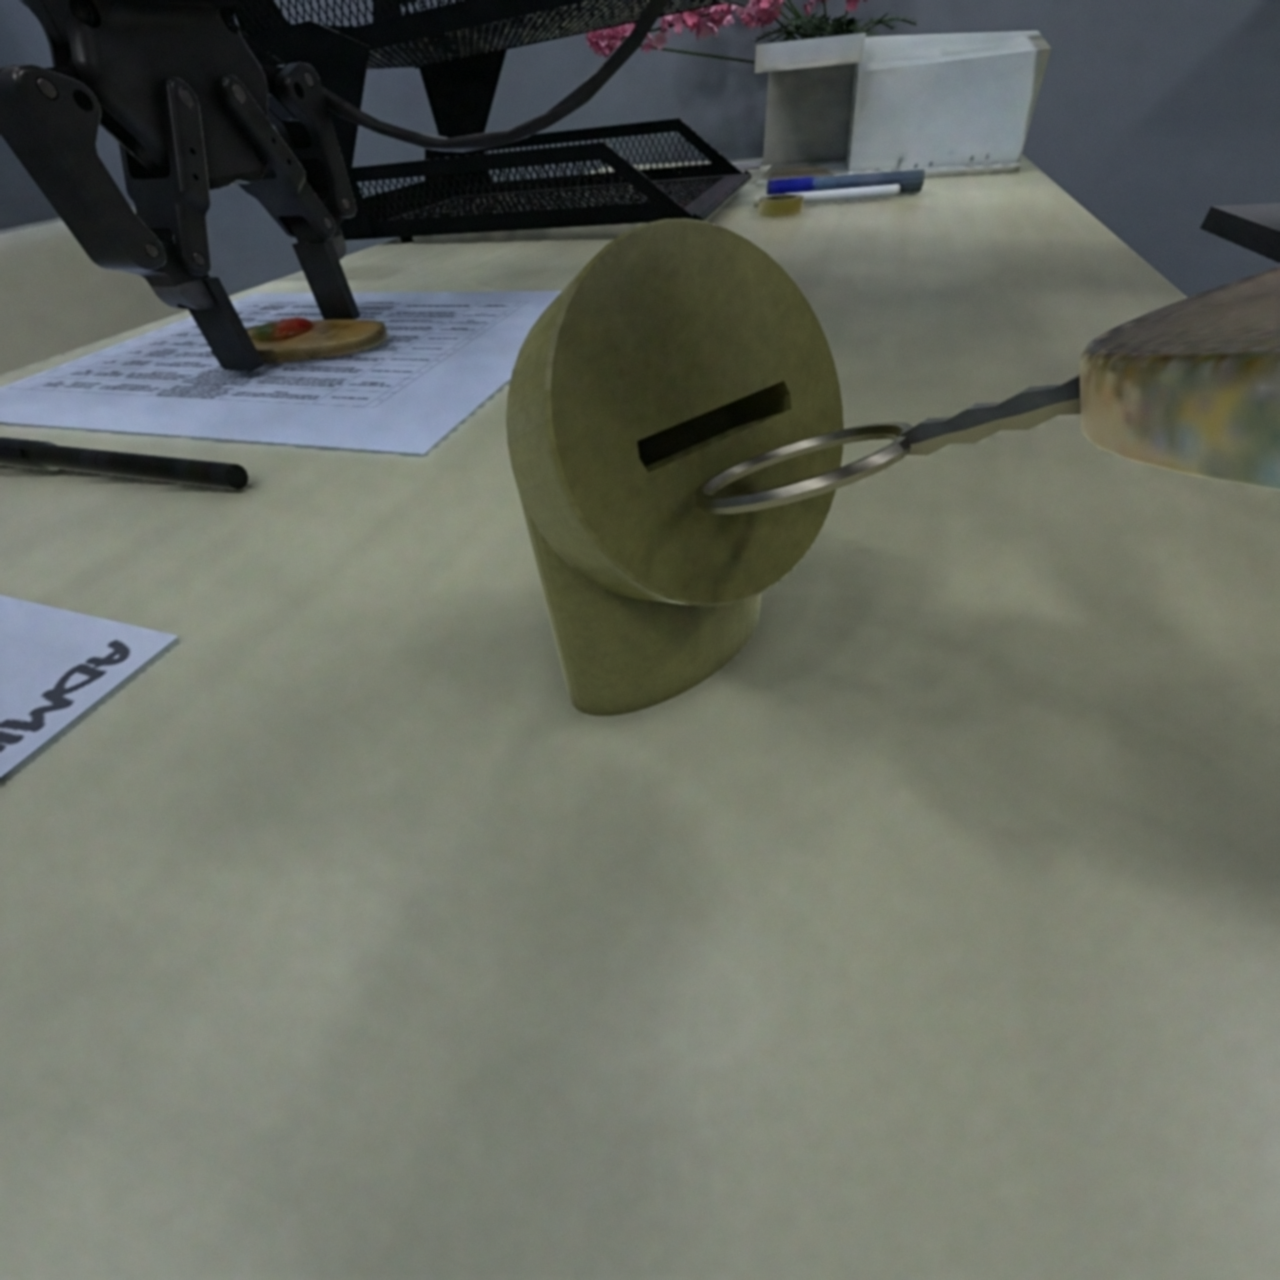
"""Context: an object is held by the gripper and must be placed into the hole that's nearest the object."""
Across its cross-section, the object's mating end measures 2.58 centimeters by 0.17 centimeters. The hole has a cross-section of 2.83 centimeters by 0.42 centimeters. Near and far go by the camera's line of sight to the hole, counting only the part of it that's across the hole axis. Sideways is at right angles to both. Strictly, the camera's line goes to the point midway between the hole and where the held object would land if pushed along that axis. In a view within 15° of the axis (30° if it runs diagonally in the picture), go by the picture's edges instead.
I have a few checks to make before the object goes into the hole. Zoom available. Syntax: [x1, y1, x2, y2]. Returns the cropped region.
[430, 120, 1220, 910]
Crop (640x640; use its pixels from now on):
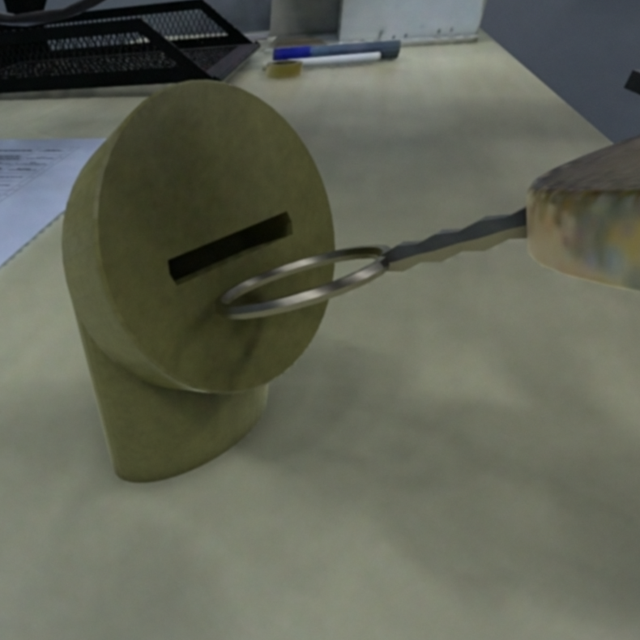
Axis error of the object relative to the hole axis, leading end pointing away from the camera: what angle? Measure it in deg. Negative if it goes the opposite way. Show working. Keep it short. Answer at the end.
If it were straight, the object would be seen about 39° from end-on
It's seen about 38° from end-on
Its back end leans 39 - 38 = 1° towards the camera, so its leading end points away from the camera
Final answer: 1
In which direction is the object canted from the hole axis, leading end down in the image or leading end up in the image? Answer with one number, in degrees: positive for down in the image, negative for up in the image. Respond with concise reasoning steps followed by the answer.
Leading end at (242, 286)
30 mm back along its center line: (407, 269)
If it were straight, that would be at (410, 250)
The difference has a component of 17.3 px down in the image
At about 9.04 px/mm, that's 17.3 / 9.04 = 1.9 mm
Its back end leans asin(1.9 / 30) = 4° that way, so its leading end points up in the image
Final answer: -4
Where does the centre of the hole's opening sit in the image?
(235, 246)
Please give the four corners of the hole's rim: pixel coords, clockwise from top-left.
(164, 261), (288, 210), (294, 233), (174, 287)
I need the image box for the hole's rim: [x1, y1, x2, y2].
[164, 210, 294, 287]
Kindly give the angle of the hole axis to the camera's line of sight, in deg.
40
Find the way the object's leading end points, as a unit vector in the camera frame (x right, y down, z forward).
[-0.49, -0.19, 0.85]
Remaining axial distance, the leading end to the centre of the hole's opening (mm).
1.6 mm
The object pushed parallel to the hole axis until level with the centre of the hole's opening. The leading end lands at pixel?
(237, 287)
